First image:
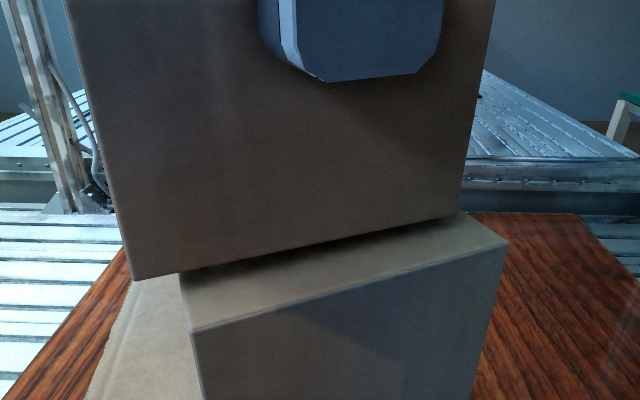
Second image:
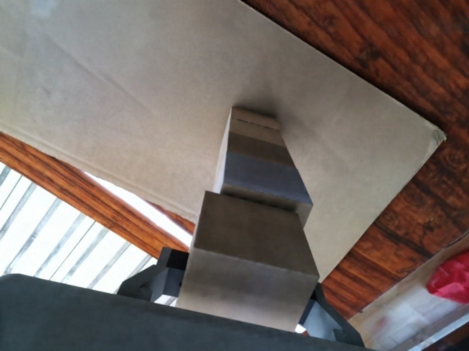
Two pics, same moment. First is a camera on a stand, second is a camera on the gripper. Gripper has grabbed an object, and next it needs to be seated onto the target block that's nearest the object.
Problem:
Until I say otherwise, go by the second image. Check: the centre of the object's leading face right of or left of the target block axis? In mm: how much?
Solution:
Left, 10.6 mm

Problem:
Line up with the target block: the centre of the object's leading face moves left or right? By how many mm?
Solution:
Right, 10.6 mm

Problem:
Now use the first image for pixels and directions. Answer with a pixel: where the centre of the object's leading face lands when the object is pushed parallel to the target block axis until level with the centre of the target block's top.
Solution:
[271, 191]

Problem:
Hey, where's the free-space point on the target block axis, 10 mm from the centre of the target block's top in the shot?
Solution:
[309, 162]

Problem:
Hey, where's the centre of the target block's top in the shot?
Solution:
[310, 203]

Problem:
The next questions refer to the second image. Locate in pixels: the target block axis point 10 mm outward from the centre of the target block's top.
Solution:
[255, 243]

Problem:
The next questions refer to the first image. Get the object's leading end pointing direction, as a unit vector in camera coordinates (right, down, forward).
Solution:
[-0.02, 0.89, 0.46]

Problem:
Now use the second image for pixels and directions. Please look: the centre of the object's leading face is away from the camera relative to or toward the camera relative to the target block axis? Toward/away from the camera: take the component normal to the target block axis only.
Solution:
Away

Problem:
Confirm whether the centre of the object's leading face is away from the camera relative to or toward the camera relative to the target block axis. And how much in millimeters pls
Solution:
Away, 3.2 mm

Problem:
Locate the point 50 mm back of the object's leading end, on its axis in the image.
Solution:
[239, 298]

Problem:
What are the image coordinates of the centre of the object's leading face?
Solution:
[238, 241]

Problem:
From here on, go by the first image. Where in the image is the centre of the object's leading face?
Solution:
[270, 179]

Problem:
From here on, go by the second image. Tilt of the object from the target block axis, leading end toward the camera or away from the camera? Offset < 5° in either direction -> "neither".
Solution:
neither

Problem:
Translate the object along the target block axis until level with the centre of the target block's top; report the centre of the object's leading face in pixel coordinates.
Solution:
[238, 239]

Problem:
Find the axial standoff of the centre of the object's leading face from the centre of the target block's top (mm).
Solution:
3.3 mm

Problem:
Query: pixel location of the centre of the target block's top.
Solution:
[254, 234]

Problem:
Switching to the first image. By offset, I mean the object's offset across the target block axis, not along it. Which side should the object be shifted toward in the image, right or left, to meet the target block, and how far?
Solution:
Right, 8.8 mm

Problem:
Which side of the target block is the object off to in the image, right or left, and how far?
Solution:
Left, 8.8 mm
